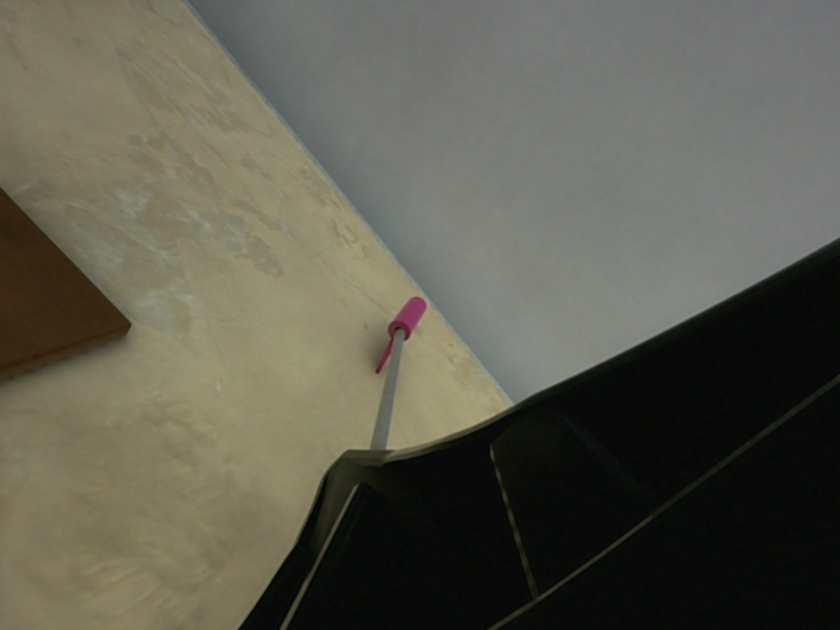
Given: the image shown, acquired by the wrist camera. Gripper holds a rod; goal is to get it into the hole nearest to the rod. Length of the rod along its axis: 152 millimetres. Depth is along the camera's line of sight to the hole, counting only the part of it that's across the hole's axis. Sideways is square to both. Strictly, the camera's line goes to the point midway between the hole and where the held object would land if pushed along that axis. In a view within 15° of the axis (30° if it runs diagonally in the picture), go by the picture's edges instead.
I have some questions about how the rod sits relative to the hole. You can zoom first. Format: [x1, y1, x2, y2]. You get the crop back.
[350, 280, 450, 380]
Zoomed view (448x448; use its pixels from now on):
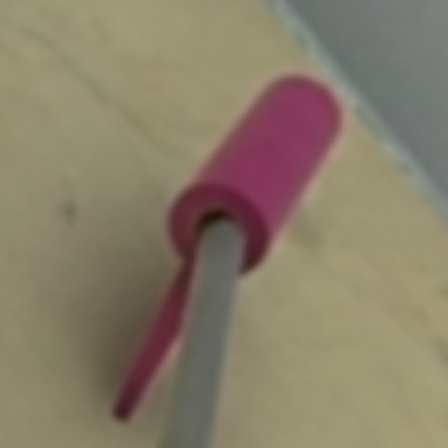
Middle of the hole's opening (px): [217, 232]
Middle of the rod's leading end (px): [226, 224]
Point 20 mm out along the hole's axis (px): [176, 291]
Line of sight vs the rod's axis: 25°
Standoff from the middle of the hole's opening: 2.4 mm
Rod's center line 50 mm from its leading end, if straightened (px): [107, 394]
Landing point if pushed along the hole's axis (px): [230, 217]
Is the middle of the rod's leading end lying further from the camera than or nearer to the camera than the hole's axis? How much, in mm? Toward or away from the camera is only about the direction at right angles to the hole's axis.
Nearer, 3.7 mm
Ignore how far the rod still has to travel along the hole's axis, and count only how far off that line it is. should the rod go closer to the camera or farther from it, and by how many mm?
farther from the camera, 3.7 mm
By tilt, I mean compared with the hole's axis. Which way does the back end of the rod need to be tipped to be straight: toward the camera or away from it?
The back end needs to be tipped away from the camera.
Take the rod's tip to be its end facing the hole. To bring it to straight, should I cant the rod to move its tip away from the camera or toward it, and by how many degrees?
Tip toward the camera, 8°
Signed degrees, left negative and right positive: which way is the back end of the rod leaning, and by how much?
+10°
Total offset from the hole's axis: 3.7 mm
